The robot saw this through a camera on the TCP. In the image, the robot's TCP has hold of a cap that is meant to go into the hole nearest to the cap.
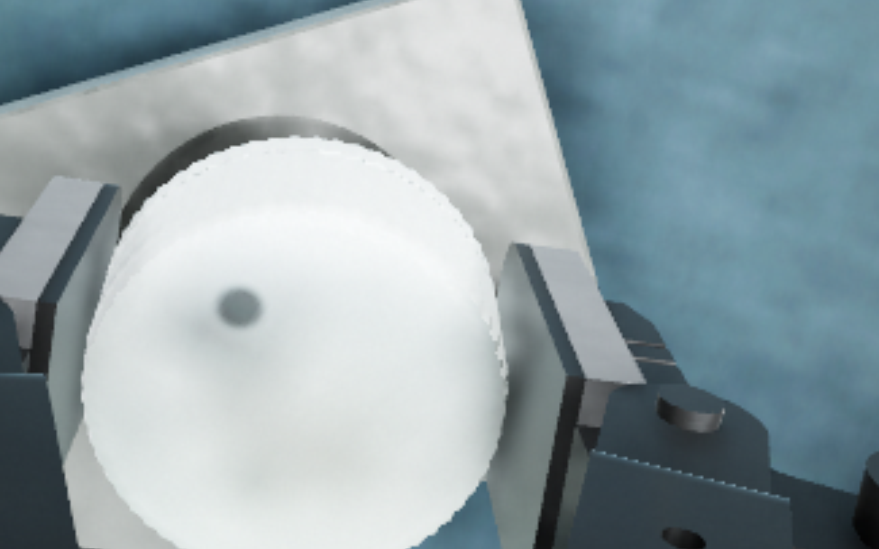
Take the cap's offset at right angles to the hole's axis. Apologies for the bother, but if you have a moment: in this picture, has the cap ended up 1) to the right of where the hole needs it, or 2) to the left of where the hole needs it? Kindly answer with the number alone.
1
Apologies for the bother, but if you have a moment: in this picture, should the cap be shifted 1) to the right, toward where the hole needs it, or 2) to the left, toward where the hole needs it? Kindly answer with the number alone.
2
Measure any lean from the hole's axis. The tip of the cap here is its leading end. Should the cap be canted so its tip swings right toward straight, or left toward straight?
Left
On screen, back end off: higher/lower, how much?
Lower, 14°
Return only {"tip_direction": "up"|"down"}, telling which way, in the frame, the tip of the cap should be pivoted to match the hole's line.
{"tip_direction": "down"}
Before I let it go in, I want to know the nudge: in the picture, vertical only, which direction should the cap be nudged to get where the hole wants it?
Down
